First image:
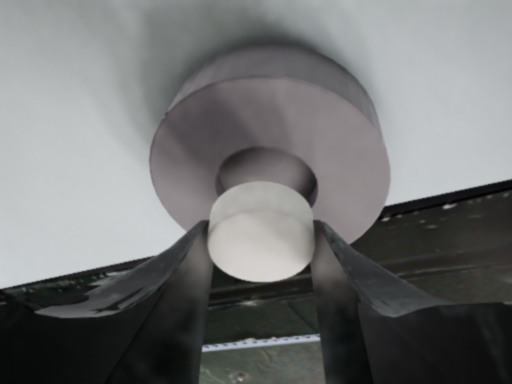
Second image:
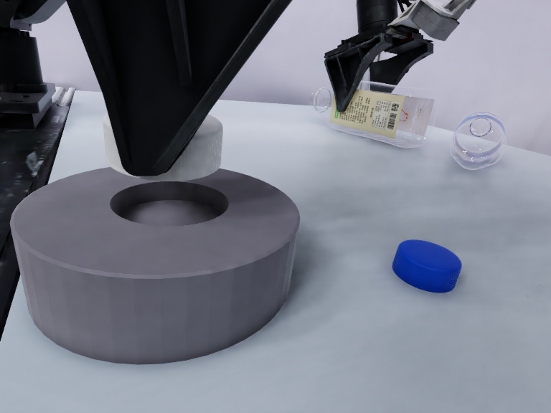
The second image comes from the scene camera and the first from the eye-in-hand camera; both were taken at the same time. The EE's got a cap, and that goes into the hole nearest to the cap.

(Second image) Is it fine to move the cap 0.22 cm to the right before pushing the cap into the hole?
No. Tilt the cap's rear end 6° further from the camera, pivoting on its leading end. Then make that move, and slide it straight in.
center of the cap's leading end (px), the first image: [261, 221]
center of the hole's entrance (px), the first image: [265, 189]
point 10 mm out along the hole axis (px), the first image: [263, 204]
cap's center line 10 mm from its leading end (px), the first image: [261, 239]
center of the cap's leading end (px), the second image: [166, 158]
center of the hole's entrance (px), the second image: [172, 200]
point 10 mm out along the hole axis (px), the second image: [172, 177]
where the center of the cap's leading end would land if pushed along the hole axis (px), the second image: [166, 200]
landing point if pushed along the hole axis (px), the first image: [265, 193]
